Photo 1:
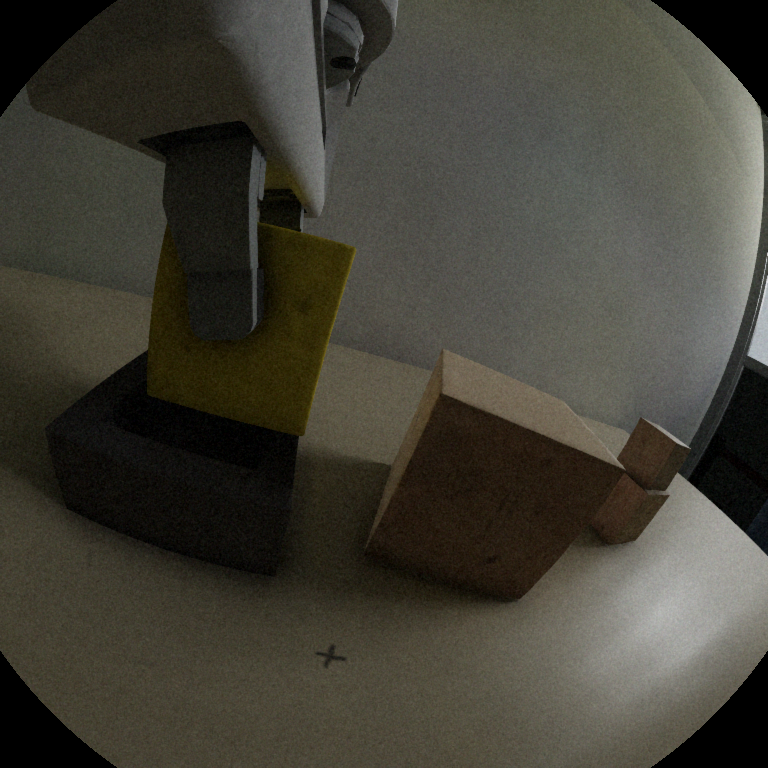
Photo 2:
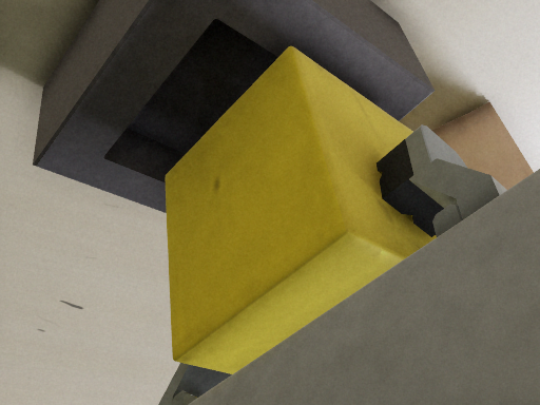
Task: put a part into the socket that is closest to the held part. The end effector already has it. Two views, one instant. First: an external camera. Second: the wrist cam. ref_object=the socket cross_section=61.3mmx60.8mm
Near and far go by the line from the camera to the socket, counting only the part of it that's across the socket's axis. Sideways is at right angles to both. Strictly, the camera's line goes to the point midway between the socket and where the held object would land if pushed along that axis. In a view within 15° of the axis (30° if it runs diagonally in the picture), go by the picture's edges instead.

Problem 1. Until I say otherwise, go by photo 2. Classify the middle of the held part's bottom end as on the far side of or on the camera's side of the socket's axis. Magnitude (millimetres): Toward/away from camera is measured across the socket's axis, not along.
5.3 mm to the far side
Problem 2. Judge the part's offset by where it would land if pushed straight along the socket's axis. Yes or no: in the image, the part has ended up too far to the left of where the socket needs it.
No
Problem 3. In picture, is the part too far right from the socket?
Yes
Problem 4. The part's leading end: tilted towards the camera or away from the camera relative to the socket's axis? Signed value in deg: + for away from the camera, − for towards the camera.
1
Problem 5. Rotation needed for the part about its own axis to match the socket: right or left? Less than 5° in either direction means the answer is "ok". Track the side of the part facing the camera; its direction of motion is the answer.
ok
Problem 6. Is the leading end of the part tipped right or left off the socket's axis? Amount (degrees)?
1° right
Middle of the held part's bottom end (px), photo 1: [241, 383]
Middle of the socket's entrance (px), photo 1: [199, 404]
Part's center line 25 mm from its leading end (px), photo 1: [252, 326]
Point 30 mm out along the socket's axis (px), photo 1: [208, 334]
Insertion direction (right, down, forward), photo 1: [-0.33, 0.88, 0.33]
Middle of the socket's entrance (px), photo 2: [236, 135]
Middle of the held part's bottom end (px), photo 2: [294, 155]
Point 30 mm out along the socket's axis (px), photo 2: [249, 206]
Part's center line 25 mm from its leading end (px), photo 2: [310, 215]
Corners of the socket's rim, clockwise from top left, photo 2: [215, 17], [367, 112], [251, 216], [102, 158]
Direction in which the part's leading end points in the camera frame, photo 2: [-0.15, -0.75, 0.65]
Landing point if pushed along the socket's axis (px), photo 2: [289, 135]
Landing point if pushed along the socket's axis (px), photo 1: [238, 403]
